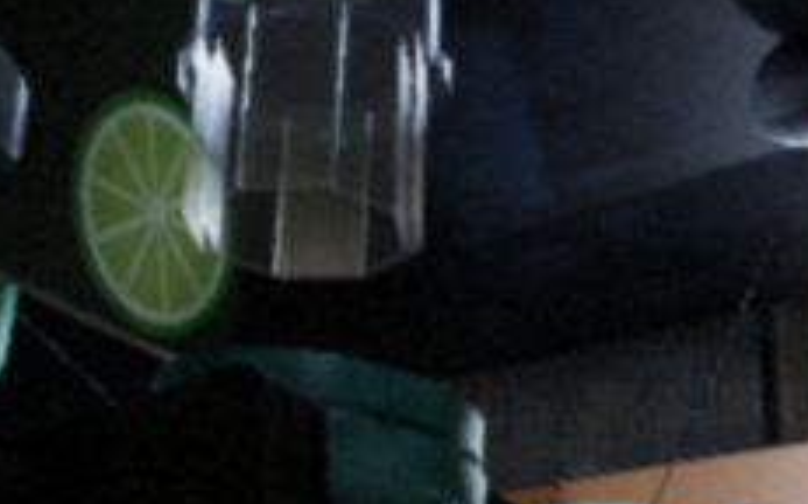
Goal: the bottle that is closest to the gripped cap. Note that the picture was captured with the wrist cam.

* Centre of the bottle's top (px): x=303, y=233
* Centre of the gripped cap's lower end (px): x=317, y=404
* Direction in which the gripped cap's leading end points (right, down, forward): [0.15, -0.88, 0.46]
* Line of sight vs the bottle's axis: 66°
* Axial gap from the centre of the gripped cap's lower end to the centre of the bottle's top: 18.5 mm
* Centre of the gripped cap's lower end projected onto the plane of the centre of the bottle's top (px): x=330, y=183
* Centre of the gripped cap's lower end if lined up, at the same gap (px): x=289, y=444
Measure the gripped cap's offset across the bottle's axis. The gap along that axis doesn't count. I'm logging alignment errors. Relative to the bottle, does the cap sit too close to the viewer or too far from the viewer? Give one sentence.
It sits too close to the viewer.
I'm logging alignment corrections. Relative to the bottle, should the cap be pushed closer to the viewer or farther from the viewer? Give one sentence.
It should be pushed farther from the viewer.
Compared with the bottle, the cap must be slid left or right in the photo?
Left
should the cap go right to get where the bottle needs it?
no
